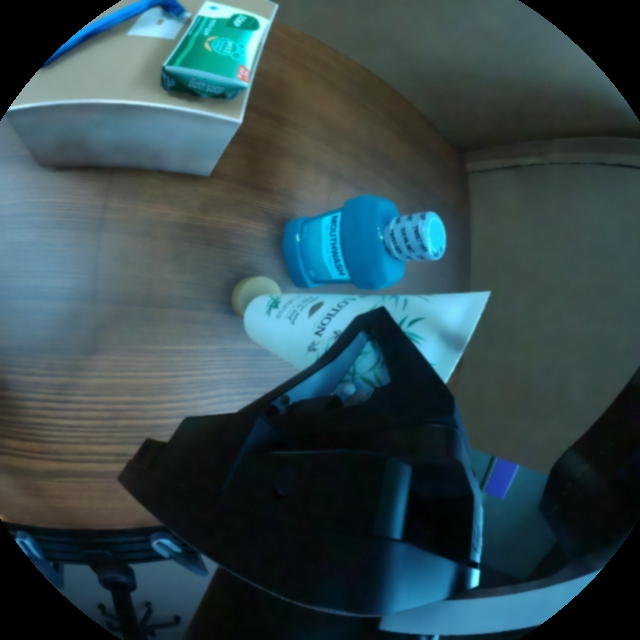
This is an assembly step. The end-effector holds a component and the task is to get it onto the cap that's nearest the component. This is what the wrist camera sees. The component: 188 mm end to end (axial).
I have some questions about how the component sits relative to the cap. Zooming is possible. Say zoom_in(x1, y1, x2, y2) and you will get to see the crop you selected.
zoom_in(200, 240, 450, 490)
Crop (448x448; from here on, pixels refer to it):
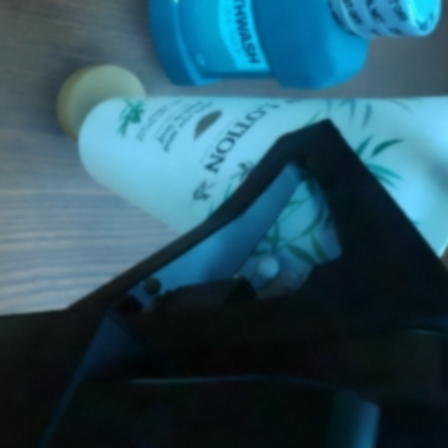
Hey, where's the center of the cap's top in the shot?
(110, 108)
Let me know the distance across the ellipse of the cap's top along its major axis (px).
88 px
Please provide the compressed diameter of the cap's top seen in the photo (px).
79 px
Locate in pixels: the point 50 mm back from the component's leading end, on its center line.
(163, 151)
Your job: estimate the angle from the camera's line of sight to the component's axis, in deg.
22 degrees
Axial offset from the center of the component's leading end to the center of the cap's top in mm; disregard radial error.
7.5 mm
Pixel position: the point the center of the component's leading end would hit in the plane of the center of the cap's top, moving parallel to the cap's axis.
(115, 141)
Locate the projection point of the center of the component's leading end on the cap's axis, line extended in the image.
(115, 109)
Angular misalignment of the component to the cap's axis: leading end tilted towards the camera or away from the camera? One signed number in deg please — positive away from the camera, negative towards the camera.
4
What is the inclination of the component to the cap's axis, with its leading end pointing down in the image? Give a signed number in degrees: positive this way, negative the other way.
2
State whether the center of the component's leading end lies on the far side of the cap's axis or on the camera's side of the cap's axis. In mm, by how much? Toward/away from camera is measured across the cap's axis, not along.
Far side, 6.8 mm
